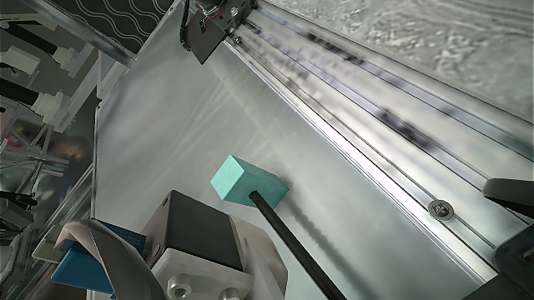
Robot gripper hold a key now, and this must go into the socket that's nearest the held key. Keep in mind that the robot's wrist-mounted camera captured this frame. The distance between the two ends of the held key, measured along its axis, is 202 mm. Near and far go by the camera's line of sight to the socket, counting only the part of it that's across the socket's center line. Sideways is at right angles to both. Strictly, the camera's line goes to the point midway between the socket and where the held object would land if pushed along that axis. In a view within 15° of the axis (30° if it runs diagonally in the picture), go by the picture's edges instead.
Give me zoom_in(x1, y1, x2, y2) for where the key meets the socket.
zoom_in(200, 150, 300, 250)
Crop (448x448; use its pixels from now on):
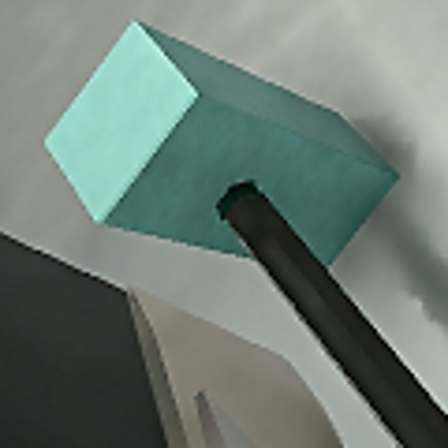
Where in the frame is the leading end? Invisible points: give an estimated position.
(246, 210)
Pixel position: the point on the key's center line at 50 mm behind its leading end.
(424, 433)
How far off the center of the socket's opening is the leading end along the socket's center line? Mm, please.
4.8 mm
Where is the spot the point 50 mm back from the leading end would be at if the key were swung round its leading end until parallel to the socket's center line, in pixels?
(426, 434)
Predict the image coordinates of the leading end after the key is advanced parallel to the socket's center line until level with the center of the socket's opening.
(232, 193)
